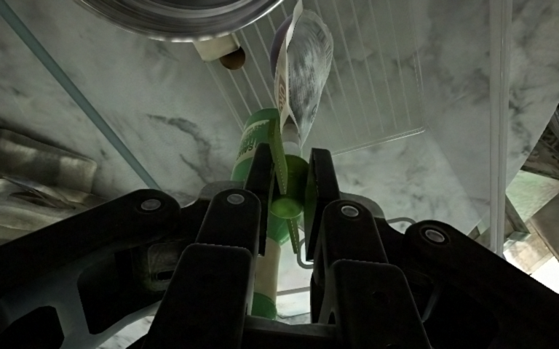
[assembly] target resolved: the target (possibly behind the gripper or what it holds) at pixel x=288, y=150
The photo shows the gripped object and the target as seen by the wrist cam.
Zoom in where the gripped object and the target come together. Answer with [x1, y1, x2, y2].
[230, 90, 350, 210]
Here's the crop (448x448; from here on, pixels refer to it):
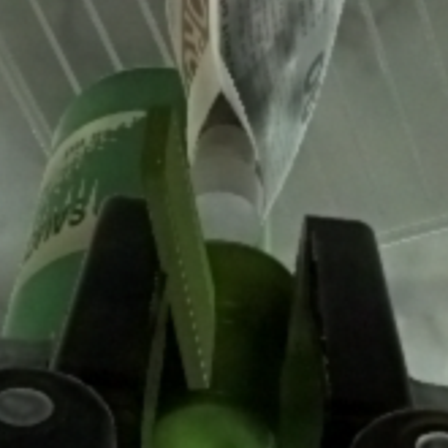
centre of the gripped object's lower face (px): (218, 290)
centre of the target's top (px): (218, 226)
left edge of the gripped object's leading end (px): (137, 284)
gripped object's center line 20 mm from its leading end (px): (208, 438)
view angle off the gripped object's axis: 45°
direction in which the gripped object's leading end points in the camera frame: [0.07, -0.71, 0.70]
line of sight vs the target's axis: 36°
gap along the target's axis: 14.6 mm
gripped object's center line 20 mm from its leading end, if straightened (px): (211, 425)
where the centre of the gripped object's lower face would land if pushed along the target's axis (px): (223, 209)

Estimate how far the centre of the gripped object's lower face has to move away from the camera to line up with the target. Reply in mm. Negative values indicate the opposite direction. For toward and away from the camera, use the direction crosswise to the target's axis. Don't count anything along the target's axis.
2.5

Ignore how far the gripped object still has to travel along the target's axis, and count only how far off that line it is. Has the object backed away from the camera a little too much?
No

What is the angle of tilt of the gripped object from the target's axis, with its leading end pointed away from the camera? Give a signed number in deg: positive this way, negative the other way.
-5

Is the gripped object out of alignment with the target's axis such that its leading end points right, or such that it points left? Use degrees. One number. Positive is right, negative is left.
1
